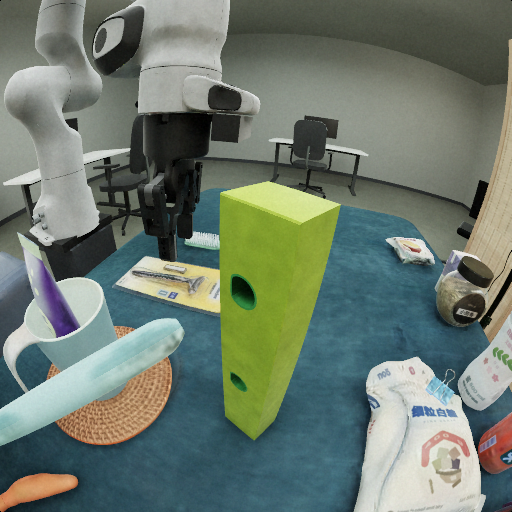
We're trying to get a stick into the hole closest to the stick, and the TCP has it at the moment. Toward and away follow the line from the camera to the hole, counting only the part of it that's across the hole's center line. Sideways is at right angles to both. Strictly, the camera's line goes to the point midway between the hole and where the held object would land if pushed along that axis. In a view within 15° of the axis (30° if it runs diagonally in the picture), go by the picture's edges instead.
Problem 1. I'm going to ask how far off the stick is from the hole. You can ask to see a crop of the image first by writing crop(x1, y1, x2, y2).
crop(60, 160, 320, 420)
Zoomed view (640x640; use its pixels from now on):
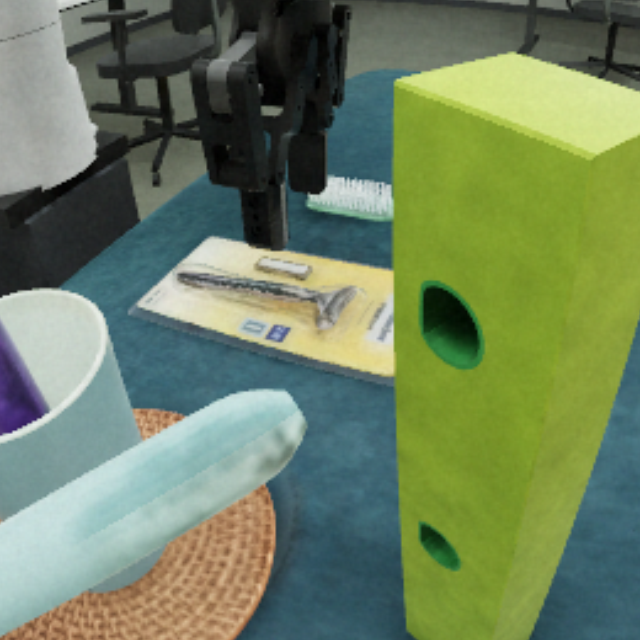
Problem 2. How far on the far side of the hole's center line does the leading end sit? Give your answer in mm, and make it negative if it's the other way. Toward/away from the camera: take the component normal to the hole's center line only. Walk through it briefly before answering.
Leading end at (295, 409), hole at (446, 326)
Gap along the axis ≈ 29.7 mm
Pushed straight in, it lands at (430, 327)
Its miss has a component of 14.5 px away from the camera
Scale that way ≈ 3.12 px/mm
Offset = 14.5 / 3.12 = 4.6 mm
Answer: 4.6
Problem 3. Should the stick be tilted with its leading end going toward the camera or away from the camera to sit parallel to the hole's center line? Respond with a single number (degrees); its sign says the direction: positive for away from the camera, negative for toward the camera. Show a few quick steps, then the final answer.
If it were straight, the stick would be seen about 72° from end-on
It's seen about 82° from end-on
Its rear end leans 82 - 72 = 10° away from the camera, so its leading end points toward the camera
Answer: 10
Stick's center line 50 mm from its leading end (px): (31, 563)
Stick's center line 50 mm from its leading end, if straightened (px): (17, 569)
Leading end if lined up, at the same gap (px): (308, 411)
